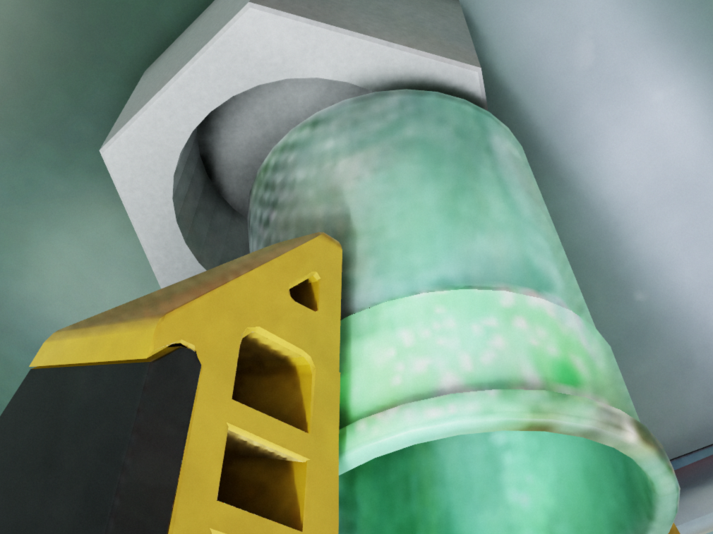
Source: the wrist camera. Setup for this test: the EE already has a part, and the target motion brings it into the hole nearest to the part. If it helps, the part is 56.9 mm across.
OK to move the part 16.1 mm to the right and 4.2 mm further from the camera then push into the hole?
Not yet. That move goes the wrong way. Swing the part's back end 7 deg to the left and 7 deg nearer to the camera, pivoting on its leading end. Move the part 16.1 mm to the left and 4.2 mm further from the camera. Then push it straight in.
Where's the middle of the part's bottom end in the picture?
(389, 208)
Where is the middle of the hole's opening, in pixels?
(311, 206)
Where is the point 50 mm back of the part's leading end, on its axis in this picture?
(436, 414)
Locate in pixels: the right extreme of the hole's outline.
(451, 209)
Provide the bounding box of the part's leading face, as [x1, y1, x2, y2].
[247, 86, 529, 305]
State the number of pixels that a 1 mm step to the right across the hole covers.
4.7
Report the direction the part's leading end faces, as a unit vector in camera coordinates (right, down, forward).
[-0.08, -0.63, 0.78]
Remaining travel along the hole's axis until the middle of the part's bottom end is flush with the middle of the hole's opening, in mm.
6.4 mm
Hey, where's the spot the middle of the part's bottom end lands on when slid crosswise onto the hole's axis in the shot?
(309, 223)
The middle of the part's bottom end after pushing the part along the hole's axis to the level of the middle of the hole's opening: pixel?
(388, 191)
